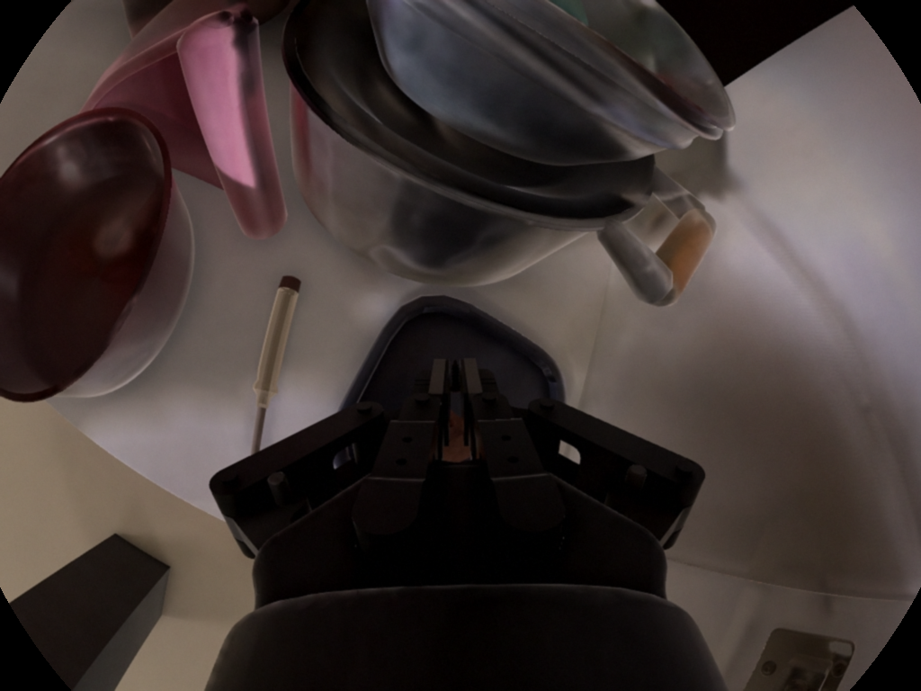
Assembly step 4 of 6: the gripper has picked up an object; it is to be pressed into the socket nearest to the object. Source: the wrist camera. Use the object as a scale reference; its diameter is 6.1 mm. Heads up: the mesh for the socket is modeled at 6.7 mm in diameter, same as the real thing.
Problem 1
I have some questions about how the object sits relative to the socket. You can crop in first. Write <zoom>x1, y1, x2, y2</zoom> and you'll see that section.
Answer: <zoom>380, 340, 500, 460</zoom>
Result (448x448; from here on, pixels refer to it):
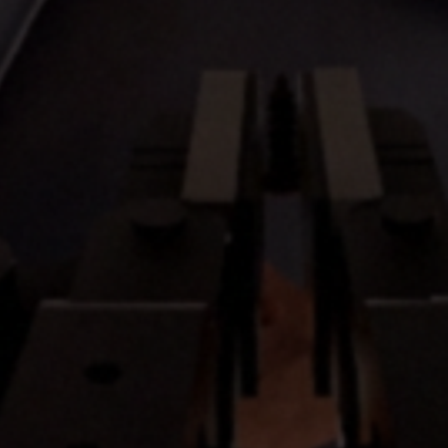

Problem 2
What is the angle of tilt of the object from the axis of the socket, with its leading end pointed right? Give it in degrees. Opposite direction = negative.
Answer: 0.7

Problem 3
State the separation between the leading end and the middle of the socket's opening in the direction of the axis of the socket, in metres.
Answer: 0.016 m

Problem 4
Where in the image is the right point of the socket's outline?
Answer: (285, 310)

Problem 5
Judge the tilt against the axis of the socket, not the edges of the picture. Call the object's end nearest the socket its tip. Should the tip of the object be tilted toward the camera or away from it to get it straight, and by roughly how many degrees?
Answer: Away from the camera, 15.1°

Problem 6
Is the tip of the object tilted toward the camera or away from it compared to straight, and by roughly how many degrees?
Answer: Toward the camera, 15.1°

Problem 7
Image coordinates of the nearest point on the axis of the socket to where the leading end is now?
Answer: (256, 203)

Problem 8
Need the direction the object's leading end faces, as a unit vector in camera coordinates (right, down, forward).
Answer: [0.01, 0.99, 0.15]

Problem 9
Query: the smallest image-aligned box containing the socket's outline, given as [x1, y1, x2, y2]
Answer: [230, 294, 285, 327]

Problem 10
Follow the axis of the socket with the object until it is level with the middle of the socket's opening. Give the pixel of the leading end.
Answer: (283, 298)

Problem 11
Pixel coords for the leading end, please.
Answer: (283, 192)

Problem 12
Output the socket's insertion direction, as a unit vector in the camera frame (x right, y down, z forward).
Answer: [-0.01, 0.91, 0.41]

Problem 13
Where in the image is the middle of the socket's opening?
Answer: (258, 310)

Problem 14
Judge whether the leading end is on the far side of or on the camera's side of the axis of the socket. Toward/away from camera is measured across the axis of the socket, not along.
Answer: Far side

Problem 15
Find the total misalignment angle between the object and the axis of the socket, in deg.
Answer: 15.1°

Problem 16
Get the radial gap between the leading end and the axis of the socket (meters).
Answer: 0.004 m
